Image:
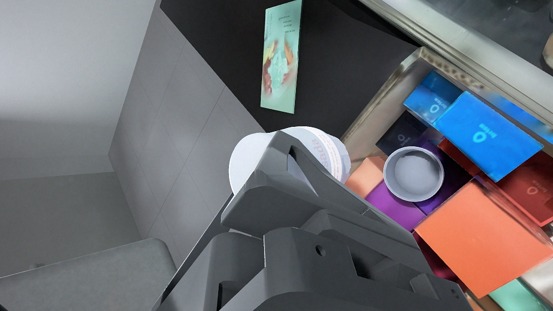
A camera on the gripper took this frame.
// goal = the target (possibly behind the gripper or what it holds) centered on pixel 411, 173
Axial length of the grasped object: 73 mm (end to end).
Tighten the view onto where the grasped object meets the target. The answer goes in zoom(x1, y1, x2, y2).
zoom(230, 60, 460, 290)
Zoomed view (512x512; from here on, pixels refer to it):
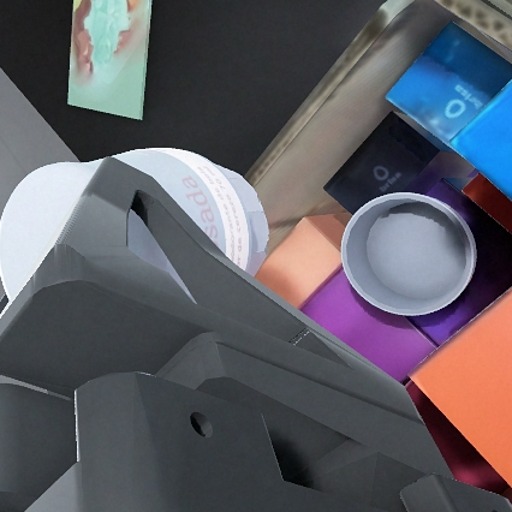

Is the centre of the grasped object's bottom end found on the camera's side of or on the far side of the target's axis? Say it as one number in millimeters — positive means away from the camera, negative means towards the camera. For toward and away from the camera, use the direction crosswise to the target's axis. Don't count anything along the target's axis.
29

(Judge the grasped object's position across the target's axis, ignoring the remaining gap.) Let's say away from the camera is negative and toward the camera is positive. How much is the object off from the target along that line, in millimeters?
-29 mm

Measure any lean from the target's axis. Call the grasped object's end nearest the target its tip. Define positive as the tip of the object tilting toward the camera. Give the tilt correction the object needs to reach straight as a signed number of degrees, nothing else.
2

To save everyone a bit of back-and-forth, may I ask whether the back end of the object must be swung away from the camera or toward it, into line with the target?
Away

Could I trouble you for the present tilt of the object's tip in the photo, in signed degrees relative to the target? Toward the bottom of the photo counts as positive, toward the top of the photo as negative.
-2°

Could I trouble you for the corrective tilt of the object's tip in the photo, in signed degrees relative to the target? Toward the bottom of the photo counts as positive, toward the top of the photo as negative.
+2°

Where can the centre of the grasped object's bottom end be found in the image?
(204, 231)

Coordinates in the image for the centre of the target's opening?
(402, 253)

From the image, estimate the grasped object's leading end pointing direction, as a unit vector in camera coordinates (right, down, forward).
[0.63, -0.06, 0.78]

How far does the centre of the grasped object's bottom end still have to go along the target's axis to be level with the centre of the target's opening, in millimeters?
108 mm

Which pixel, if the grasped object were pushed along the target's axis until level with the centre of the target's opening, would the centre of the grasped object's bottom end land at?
(326, 216)
